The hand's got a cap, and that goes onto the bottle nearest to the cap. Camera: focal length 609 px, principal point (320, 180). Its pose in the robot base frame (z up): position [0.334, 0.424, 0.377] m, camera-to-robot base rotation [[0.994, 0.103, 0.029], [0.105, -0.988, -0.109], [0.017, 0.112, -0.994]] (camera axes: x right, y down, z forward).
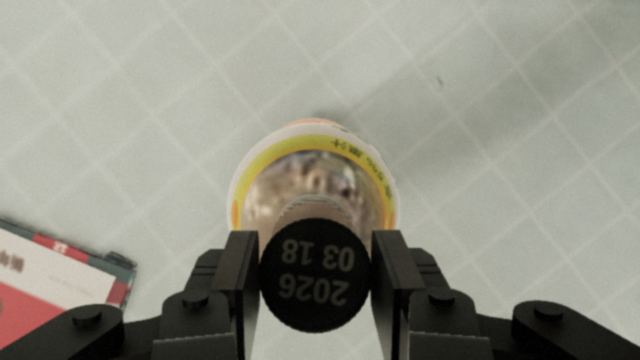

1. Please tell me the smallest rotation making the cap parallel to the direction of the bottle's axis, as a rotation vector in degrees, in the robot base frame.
[18, 2, 0]
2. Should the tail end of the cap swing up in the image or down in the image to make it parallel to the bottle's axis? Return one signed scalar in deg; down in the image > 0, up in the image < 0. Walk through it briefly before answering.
Leading end at (315, 276)
10 mm back along its center line: (315, 274)
If it were straight, that would be at (315, 286)
The difference has a component of 11.8 px up in the image
At about 3.77 px/mm, that's 11.8 / 3.77 = 3.1 mm
Its tail end leans asin(3.1 / 10) = 18° that way, so its leading end points down in the image
Final answer: 18
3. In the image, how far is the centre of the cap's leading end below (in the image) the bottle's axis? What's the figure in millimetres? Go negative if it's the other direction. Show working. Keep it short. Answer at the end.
Leading end at (315, 276), bottle at (313, 245)
Gap along the axis ≈ 9.9 mm
Pushed straight on, it lands at (314, 266)
Its miss has a component of 21.1 px down in the image
Scale that way ≈ 3.37 px/mm
Offset = 21.1 / 3.37 = 6.3 mm
Final answer: 6.3
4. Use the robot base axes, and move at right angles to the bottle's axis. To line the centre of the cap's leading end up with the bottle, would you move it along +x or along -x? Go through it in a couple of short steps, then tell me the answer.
Move right ≈ -0.3 mm, along [0.99, 0.11, 0.00]
Move down in the image ≈ -6.3 mm, along [0.11, -0.99, 0.00]
x: -0.3 × 0.99 + -6.3 × 0.11 = -1.0 mm
Final answer: -x
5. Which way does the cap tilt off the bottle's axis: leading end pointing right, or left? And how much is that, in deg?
0°
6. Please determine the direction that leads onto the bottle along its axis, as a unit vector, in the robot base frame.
[0.00, 0.00, -1.00]
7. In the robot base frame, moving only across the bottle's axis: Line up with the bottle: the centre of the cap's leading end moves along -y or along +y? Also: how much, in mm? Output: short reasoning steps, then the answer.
Move right ≈ -0.3 mm, along [0.99, 0.11, 0.00]
Move down in the image ≈ -6.3 mm, along [0.11, -0.99, 0.00]
y: -0.3 × 0.11 + -6.3 × -0.99 = 6.2 mm
Final answer: 6.2 mm +y
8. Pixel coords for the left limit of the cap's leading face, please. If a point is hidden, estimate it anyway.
(259, 276)
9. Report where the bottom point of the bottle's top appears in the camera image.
(313, 287)
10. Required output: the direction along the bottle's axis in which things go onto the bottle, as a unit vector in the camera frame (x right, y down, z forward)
[-0.02, -0.11, 0.99]
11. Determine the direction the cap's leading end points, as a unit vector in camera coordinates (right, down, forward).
[-0.02, 0.20, 0.98]
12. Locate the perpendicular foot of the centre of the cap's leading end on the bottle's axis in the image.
(314, 253)
